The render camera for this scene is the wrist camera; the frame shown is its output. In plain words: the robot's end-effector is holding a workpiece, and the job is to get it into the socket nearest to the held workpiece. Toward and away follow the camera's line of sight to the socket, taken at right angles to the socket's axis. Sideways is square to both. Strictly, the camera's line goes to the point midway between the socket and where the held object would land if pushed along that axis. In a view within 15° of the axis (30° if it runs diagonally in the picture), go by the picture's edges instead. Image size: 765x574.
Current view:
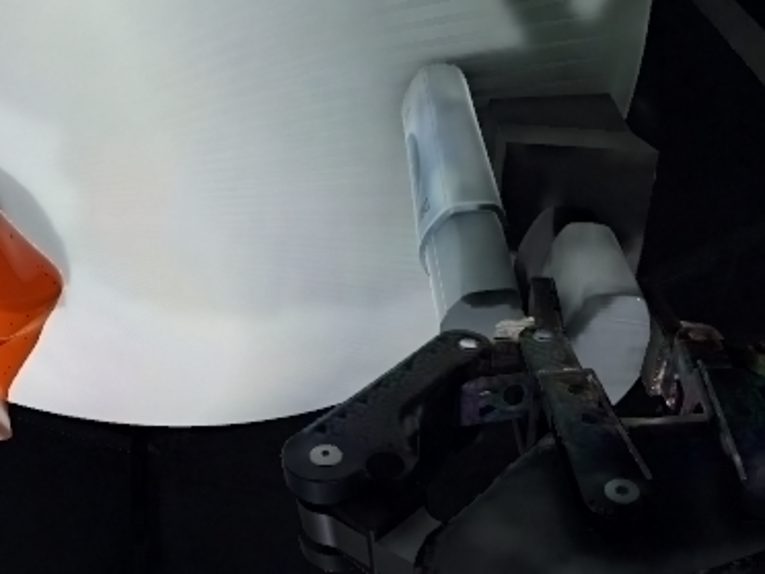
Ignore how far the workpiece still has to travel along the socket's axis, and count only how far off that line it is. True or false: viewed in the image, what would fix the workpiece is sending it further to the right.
False
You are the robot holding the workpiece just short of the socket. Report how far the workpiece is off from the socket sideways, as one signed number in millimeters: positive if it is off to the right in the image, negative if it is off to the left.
+4.7 mm
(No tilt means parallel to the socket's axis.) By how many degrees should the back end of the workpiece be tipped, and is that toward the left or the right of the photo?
3.9°, toward the right.
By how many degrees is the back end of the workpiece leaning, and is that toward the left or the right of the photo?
3.9°, toward the left.
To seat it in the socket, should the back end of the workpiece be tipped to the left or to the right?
right
